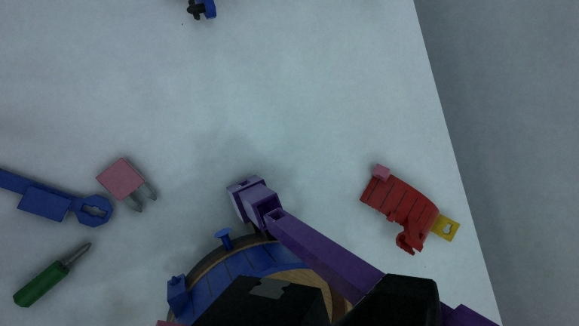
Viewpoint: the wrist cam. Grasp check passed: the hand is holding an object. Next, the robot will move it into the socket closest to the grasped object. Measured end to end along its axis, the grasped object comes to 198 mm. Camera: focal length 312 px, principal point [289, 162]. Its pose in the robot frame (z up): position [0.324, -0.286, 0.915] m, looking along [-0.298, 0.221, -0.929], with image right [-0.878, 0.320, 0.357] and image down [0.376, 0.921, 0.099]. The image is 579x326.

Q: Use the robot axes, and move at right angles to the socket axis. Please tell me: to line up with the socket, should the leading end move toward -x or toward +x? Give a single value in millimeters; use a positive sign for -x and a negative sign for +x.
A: 2.0
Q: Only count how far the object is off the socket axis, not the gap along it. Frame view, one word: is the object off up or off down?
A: down
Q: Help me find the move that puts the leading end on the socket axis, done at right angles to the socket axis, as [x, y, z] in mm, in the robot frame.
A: [-2.0, -1.2, 0.0]
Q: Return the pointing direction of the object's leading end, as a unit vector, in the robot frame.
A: [0.07, -0.06, -1.00]
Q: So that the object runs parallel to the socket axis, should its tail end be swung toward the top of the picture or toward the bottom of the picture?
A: Up
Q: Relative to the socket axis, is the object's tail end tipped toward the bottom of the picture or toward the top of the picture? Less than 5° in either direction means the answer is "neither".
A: neither
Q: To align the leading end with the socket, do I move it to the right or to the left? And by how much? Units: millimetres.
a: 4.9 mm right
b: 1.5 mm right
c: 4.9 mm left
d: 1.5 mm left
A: b
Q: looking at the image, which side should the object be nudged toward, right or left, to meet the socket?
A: right
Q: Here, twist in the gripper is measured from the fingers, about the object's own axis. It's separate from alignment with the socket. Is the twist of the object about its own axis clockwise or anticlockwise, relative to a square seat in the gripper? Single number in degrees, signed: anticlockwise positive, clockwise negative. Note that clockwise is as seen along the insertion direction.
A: 1.3
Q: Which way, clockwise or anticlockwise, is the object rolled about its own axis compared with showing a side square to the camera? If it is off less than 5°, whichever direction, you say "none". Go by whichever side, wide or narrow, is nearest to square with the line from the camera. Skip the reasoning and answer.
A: Clockwise
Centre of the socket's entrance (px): [269, 212]
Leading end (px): [271, 217]
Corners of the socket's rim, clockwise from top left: [254, 205], [275, 196], [283, 218], [263, 228]
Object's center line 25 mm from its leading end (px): [284, 227]
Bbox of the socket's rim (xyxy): [254, 196, 283, 228]
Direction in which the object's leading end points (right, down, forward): [-0.44, -0.13, 0.89]
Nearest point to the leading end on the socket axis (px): [273, 215]
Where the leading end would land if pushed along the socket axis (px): [267, 214]
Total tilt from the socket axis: 5.4°
